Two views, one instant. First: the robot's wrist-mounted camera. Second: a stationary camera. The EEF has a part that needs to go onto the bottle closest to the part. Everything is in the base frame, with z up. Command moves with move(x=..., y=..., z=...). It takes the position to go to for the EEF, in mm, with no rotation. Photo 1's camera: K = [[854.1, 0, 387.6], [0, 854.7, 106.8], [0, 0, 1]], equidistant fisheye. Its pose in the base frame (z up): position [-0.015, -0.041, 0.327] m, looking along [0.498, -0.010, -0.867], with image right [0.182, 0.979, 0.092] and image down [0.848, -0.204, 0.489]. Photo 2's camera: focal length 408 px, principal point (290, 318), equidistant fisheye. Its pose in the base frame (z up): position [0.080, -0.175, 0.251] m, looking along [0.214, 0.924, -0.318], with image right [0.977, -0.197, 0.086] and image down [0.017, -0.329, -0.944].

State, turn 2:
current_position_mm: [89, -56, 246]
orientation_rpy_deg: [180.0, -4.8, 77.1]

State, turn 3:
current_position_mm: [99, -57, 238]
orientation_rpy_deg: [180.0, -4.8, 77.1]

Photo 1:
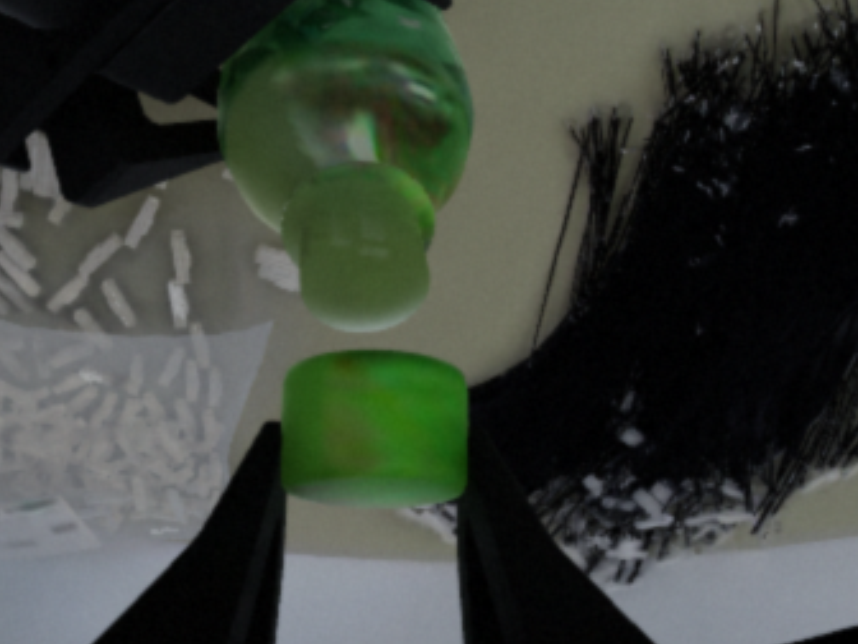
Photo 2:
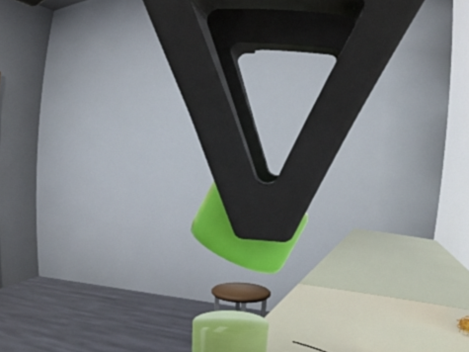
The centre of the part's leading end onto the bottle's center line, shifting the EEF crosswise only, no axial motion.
move(x=99, y=-57, z=238)
